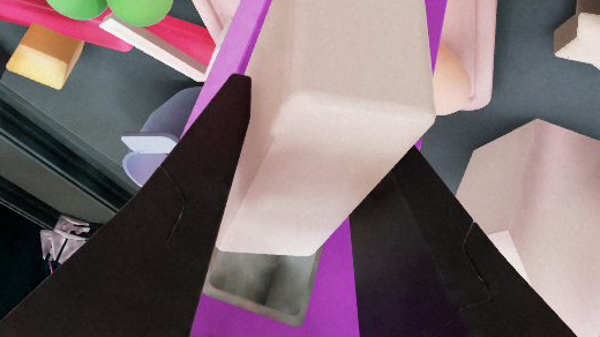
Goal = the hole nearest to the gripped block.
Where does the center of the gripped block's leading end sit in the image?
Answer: (268, 185)
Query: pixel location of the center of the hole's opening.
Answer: (274, 232)
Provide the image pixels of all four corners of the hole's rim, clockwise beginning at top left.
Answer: (253, 151), (332, 189), (298, 320), (206, 284)
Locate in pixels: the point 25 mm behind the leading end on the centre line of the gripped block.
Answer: (294, 141)
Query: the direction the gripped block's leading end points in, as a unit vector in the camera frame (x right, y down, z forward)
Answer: [-0.31, 0.58, 0.75]
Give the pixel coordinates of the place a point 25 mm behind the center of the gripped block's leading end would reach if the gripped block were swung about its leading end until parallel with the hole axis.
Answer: (315, 158)
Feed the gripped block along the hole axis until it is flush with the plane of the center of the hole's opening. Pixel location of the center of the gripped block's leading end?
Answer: (239, 201)
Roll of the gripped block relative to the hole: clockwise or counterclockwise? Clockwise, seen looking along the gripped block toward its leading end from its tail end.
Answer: Counterclockwise
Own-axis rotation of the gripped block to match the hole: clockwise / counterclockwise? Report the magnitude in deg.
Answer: 13° clockwise
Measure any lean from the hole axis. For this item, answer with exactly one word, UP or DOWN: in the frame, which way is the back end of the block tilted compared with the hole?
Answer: UP
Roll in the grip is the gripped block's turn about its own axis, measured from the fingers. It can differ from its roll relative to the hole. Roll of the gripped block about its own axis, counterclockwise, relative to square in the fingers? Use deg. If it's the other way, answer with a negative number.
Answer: 4
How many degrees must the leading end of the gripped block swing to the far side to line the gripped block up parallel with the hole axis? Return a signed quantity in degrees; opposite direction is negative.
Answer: -6
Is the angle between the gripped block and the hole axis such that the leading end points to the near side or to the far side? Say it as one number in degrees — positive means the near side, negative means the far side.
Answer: -6
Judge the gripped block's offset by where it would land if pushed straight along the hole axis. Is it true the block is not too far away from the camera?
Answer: Yes
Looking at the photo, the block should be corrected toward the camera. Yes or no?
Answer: No
